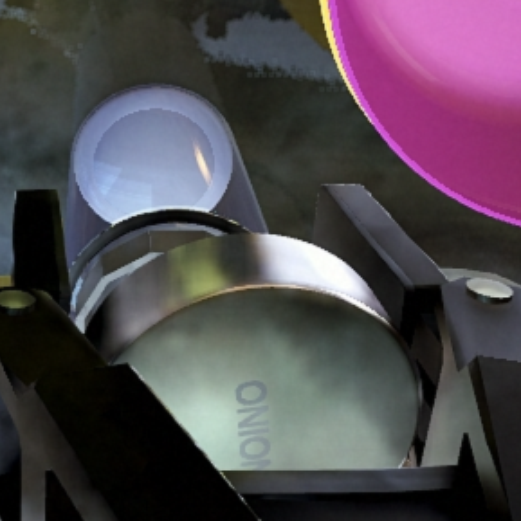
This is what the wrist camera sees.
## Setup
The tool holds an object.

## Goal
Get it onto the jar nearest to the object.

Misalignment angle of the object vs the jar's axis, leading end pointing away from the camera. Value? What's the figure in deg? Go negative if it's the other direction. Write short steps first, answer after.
Leading end at (230, 370)
10 mm back along its center line: (248, 416)
If it were straight, that would be at (240, 414)
The difference has a component of 3.7 px away from the camera
At about 6.39 px/mm, that's 3.7 / 6.39 = 0.6 mm
Its tail end leans asin(0.6 / 10) = 3° that way, so its leading end points towards the camera
Answer: -3
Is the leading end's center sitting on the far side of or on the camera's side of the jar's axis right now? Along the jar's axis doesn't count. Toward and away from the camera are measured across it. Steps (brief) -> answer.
Leading end at (230, 370), jar at (177, 343)
Gap along the axis ≈ 35.1 mm
Pushed straight on, it lands at (205, 254)
Its miss has a component of 83.8 px towards the camera
Scale that way ≈ 4.99 px/mm
Offset = 83.8 / 4.99 = 16.8 mm
Answer: camera's side
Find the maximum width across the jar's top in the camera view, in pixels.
209 px
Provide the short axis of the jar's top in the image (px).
176 px
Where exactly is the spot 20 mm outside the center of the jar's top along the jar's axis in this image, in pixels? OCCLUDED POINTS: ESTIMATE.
(187, 410)
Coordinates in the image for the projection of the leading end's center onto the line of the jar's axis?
(195, 473)
